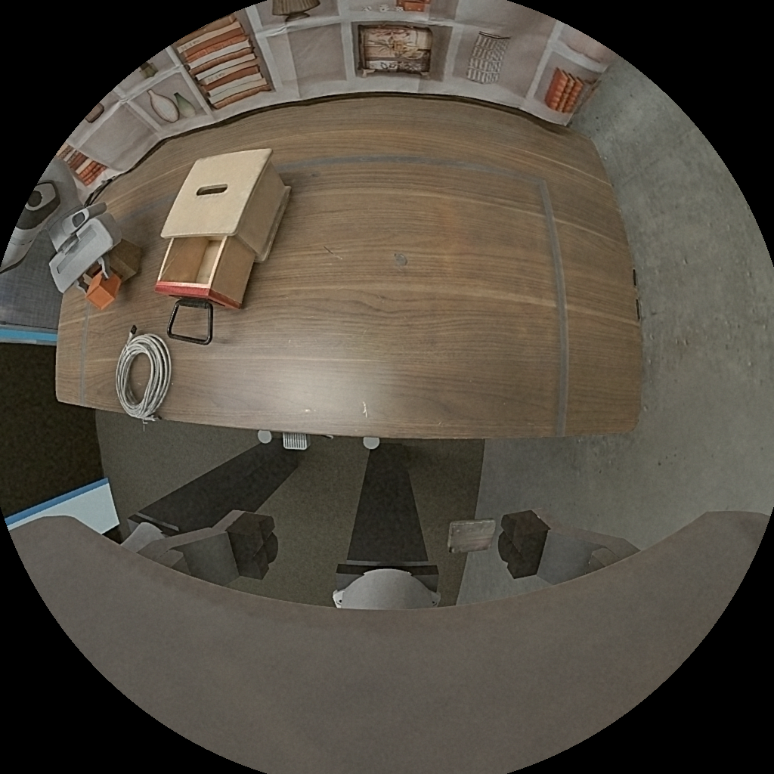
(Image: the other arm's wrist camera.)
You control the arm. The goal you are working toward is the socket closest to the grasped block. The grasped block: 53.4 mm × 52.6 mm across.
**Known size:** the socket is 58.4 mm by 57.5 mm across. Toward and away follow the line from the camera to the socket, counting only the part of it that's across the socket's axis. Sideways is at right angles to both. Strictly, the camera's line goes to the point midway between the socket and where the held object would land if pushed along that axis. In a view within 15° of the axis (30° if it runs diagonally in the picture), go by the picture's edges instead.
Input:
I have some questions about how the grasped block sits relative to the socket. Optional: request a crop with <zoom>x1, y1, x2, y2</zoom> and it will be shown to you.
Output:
<zoom>60, 230, 160, 330</zoom>
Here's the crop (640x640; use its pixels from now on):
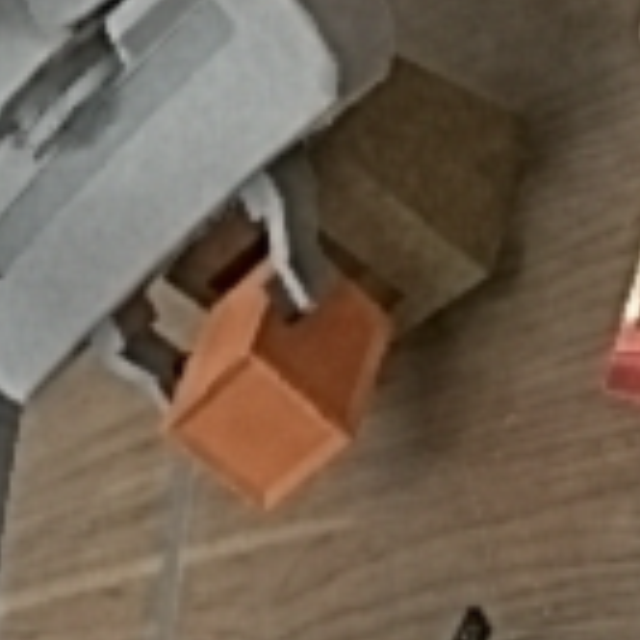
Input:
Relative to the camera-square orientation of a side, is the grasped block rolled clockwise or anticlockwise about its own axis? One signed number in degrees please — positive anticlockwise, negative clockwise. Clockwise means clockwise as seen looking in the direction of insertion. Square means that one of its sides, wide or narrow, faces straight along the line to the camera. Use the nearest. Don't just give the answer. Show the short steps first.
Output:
Across its leading end, its midline runs from (252, 270) to (349, 359)
Square to the camera, that would run from (238, 290) to (363, 340)
So it's rolled about 24° clockwise
Answer: -24
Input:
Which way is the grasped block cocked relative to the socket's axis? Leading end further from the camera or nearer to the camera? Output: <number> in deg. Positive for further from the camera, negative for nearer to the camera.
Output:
9
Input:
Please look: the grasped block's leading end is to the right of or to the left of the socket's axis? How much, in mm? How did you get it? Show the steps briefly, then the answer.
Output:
Leading end at (301, 315), socket at (303, 289)
Gap along the axis ≈ 10.6 mm
Pushed straight in, it lands at (310, 290)
Its miss has a component of 6.1 px to the right
Scale that way ≈ 2.54 px/mm
Offset = 6.1 / 2.54 = 2.4 mm
Answer: 2.4 mm right
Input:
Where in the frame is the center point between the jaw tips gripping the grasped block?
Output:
(255, 362)
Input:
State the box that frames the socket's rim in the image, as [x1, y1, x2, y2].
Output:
[204, 207, 406, 362]
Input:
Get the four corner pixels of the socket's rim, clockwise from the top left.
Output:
(204, 283), (294, 207), (406, 296), (314, 362)
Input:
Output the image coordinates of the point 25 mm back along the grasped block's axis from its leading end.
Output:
(280, 369)
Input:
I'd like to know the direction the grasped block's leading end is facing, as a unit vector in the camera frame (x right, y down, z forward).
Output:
[-0.31, -0.89, 0.34]
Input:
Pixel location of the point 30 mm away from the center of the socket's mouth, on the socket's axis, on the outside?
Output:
(278, 362)
